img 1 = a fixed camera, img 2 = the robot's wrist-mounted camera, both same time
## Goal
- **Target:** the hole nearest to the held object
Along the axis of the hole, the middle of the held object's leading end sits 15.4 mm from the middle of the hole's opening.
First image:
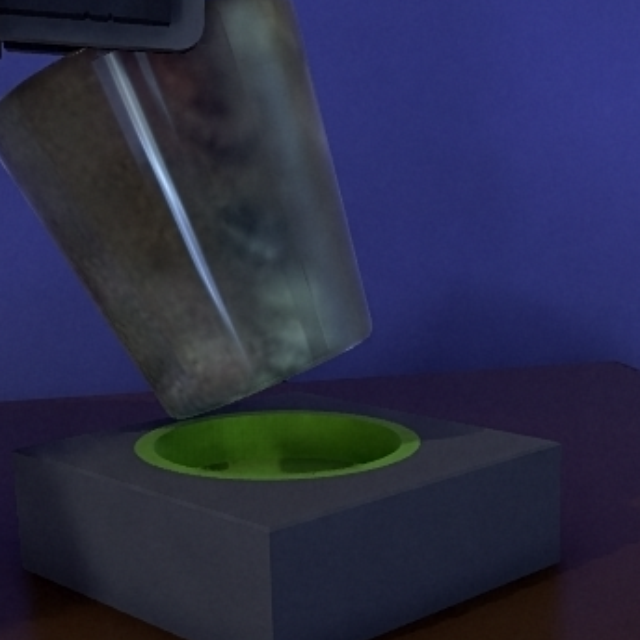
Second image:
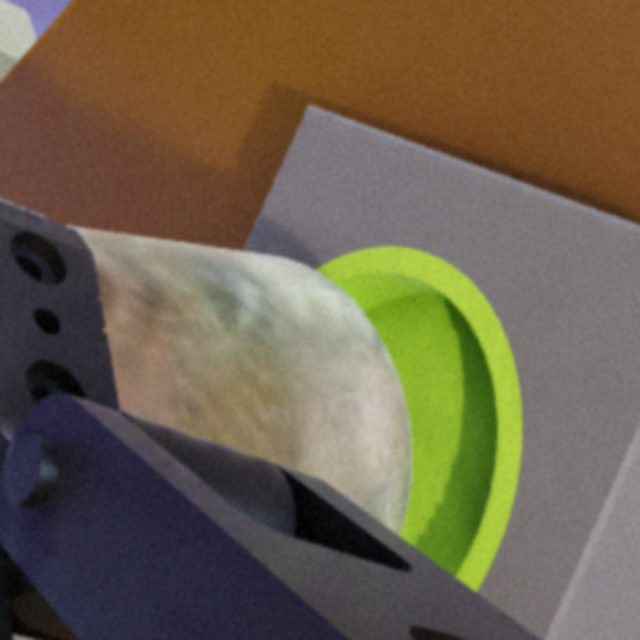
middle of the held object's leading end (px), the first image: (273, 377)
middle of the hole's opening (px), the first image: (277, 441)
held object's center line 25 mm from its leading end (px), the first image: (228, 277)
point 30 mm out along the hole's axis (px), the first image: (272, 313)
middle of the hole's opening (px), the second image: (344, 458)
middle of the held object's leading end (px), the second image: (281, 431)
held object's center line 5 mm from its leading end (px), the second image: (258, 437)
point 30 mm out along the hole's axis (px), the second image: (204, 408)
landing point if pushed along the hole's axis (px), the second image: (350, 456)
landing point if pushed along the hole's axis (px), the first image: (276, 442)

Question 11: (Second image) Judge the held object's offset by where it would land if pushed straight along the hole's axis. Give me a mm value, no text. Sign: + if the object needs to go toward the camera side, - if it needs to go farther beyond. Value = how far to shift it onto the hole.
-1.1

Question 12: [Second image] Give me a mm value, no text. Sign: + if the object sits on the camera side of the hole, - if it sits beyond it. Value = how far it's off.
1.1

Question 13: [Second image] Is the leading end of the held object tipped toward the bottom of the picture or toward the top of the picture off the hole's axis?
up

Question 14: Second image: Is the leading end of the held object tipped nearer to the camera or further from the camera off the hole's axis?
further

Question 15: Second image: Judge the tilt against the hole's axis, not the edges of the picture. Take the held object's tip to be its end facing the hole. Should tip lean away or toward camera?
toward

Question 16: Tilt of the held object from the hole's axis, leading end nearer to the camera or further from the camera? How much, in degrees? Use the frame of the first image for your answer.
7° nearer
